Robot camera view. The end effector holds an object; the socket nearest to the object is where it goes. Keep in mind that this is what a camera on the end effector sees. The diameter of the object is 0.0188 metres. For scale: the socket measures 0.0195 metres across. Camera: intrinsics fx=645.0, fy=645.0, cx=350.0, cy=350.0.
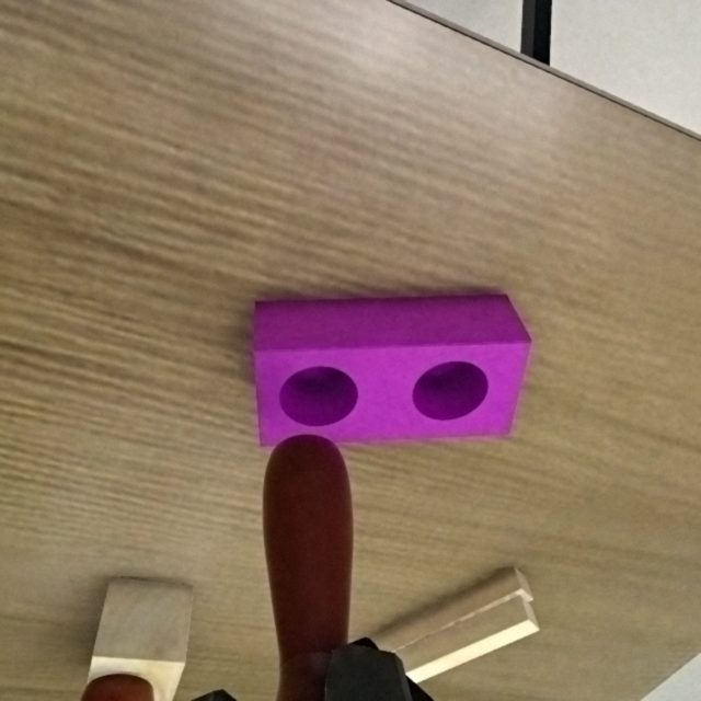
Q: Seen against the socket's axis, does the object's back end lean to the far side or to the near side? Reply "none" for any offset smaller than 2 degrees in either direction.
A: none

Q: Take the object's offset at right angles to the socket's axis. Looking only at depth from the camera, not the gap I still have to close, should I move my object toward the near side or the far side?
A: Toward the near side.

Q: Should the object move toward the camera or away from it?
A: toward

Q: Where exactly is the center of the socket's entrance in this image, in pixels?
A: [318, 397]

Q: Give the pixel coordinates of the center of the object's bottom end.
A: [305, 459]

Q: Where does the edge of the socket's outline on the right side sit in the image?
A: [357, 394]

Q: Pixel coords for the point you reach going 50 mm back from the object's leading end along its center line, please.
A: [314, 677]

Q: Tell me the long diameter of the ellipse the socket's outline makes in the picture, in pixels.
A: 79 px

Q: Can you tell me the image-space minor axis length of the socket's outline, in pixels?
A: 59 px

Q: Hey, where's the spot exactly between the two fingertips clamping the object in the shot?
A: [315, 694]

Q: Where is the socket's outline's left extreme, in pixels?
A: [279, 400]

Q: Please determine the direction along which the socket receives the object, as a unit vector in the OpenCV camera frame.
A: [-0.10, -0.59, 0.80]

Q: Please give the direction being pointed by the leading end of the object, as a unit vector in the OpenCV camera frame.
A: [-0.09, -0.58, 0.81]

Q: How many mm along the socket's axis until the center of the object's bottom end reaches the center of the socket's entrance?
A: 17.9 mm

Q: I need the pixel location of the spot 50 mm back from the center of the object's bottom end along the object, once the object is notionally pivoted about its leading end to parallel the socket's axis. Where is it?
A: [318, 679]

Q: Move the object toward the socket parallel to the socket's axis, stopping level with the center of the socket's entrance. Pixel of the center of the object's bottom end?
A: [302, 406]

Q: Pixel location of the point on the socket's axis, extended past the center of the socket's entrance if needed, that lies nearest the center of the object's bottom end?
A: [323, 449]
